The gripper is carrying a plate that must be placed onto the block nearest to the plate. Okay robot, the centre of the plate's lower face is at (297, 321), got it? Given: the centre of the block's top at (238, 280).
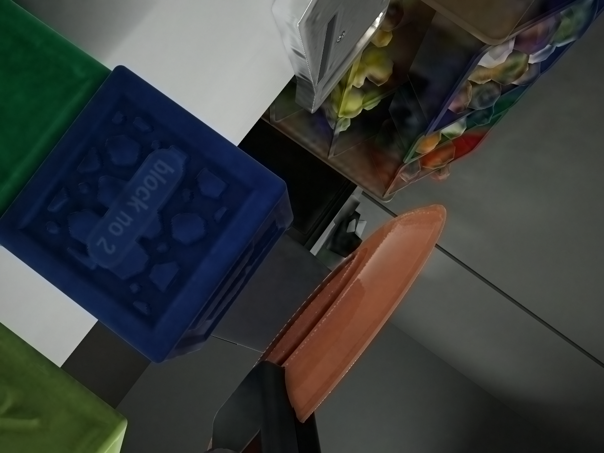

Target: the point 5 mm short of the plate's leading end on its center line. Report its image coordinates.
(311, 333)
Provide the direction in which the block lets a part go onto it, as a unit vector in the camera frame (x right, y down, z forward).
[-0.81, -0.58, 0.09]
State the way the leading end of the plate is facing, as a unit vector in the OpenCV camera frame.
[-0.76, -0.64, 0.00]
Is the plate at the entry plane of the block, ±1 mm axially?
No
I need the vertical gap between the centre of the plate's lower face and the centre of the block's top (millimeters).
20
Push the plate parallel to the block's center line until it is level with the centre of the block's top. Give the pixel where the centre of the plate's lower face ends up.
(238, 278)
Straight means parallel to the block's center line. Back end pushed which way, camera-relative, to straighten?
Toward the camera.
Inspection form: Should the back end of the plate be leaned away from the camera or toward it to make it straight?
The back end should be leaned 5° toward the camera.
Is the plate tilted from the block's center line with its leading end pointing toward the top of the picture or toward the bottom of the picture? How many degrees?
4 degrees up
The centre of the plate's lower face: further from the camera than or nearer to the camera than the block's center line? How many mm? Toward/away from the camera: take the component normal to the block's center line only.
Hard to tell from this view: probably between 10 mm nearer and 0 mm. I'd look again from closer, or from another side.
